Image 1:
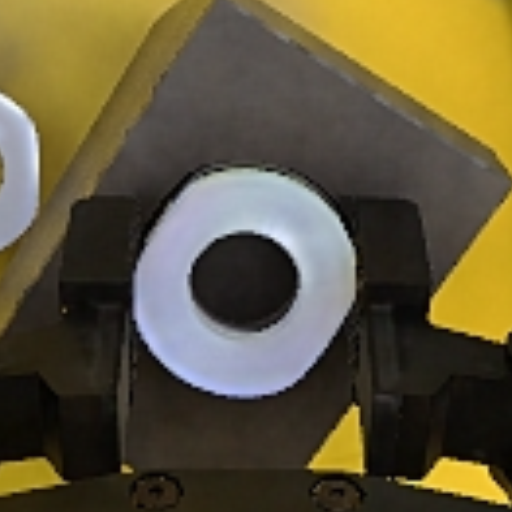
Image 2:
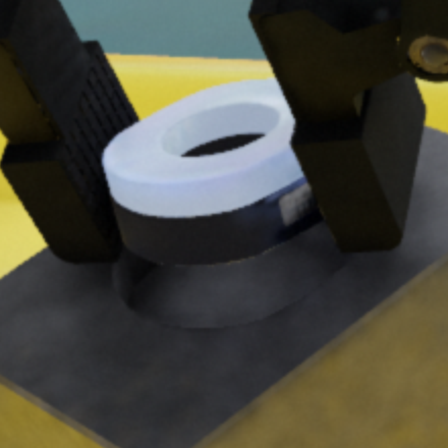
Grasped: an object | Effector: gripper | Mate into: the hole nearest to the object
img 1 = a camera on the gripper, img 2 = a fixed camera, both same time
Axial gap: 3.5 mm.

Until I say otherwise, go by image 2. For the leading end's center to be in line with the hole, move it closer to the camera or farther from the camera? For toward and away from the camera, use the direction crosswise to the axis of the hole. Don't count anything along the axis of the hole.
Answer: closer

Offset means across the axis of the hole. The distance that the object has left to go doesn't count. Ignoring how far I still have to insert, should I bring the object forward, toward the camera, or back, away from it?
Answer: I should bring it forward.

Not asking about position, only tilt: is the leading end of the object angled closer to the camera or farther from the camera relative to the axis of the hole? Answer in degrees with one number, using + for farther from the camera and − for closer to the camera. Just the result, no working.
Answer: -8

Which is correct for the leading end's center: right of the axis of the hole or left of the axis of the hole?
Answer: right

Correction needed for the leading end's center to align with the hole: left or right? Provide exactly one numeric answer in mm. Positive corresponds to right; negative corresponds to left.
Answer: -0.9
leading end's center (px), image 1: (243, 269)
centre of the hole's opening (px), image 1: (242, 275)
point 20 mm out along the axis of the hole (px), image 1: (248, 337)
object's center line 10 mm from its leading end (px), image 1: (244, 287)
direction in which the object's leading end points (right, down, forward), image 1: [0.00, -0.22, 0.98]
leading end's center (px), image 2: (238, 207)
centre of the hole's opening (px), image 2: (241, 243)
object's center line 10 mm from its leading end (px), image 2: (219, 128)
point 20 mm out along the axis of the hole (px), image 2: (198, 95)
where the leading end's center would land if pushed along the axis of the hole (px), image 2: (245, 232)
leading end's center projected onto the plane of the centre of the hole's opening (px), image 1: (242, 259)
